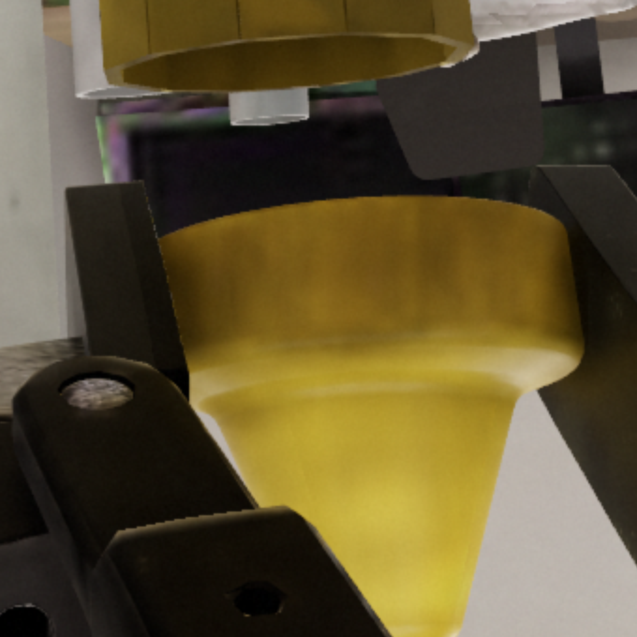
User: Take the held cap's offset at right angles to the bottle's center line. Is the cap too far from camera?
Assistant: Yes
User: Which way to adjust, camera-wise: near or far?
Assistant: Near.
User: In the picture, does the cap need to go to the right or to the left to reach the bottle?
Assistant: It needs to go to the left.
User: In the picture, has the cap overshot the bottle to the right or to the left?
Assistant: It has overshot to the right.
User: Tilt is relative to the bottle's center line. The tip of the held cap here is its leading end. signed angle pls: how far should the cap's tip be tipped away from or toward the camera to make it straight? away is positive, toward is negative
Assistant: -10°
